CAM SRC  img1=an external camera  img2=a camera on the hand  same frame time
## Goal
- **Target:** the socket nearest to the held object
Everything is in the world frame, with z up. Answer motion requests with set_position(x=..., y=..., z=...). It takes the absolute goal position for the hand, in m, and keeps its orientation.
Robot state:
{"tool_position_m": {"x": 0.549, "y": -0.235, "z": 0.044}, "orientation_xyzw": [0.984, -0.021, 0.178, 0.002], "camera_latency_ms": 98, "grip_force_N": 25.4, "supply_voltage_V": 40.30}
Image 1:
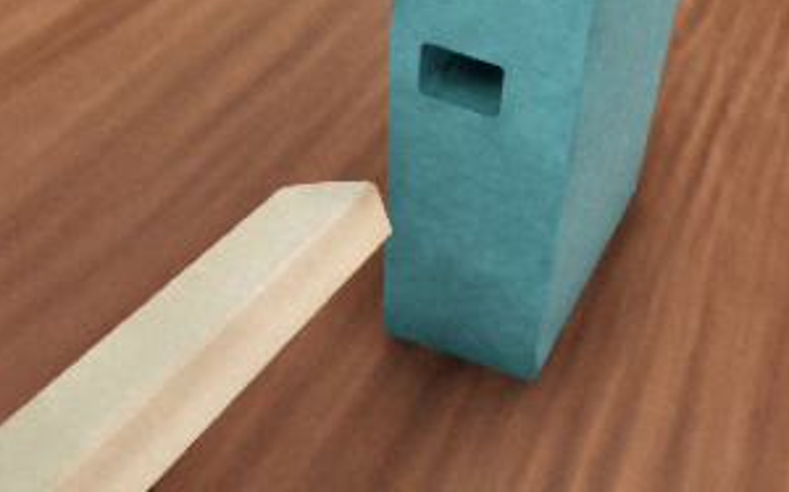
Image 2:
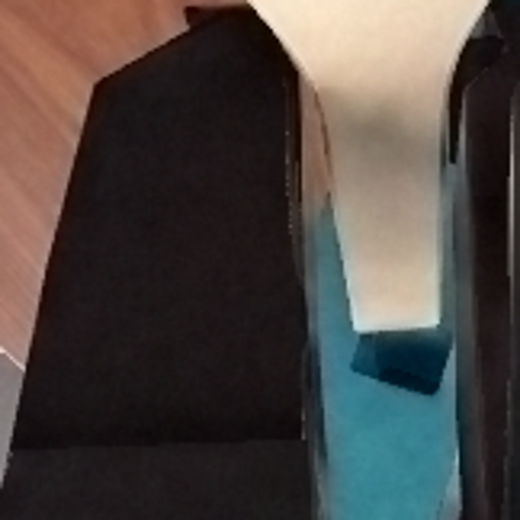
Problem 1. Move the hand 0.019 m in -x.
set_position(x=0.530, y=-0.235, z=0.044)

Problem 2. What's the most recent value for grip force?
25.4 N
